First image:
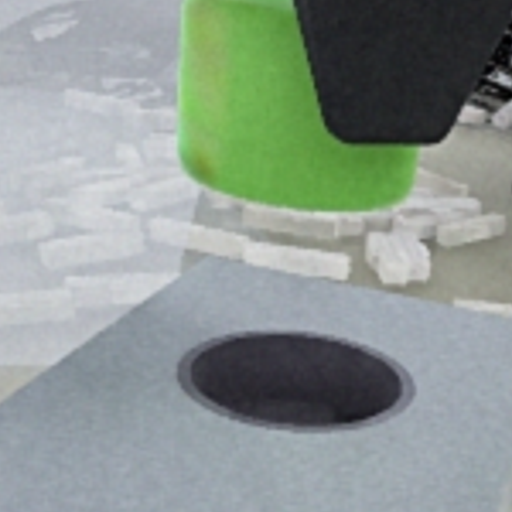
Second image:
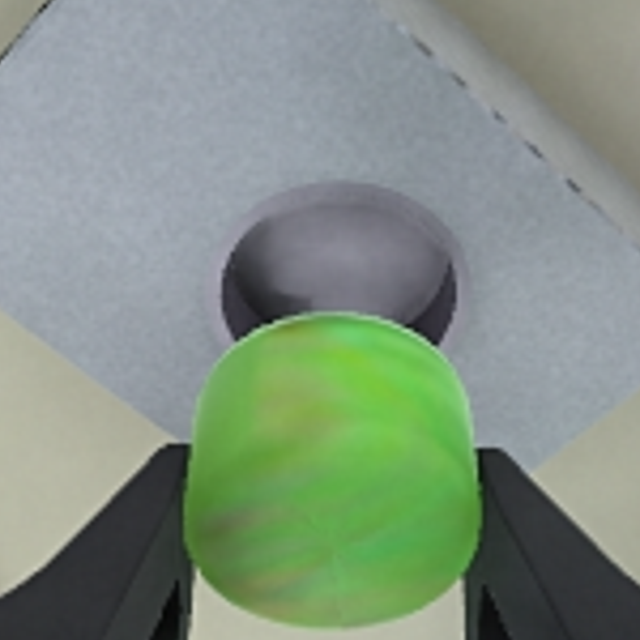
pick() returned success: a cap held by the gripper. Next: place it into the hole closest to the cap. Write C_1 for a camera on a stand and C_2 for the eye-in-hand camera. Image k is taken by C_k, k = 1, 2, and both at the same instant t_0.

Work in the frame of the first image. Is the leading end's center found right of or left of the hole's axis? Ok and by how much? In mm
1.5 mm left

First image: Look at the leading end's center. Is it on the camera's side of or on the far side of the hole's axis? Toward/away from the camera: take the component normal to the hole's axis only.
camera's side

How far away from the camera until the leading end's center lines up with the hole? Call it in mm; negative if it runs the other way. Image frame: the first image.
1.5
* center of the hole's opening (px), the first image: (297, 376)
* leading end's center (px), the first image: (297, 177)
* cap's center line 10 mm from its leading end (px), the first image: (302, 89)
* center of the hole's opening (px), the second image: (338, 299)
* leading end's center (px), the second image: (332, 419)
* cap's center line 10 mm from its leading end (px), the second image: (332, 481)
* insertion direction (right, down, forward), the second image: [0.06, -0.34, 0.94]
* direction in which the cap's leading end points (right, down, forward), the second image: [0.06, -0.36, 0.93]
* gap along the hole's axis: 27.7 mm
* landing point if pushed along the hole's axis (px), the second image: (333, 287)
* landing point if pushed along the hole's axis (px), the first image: (287, 380)
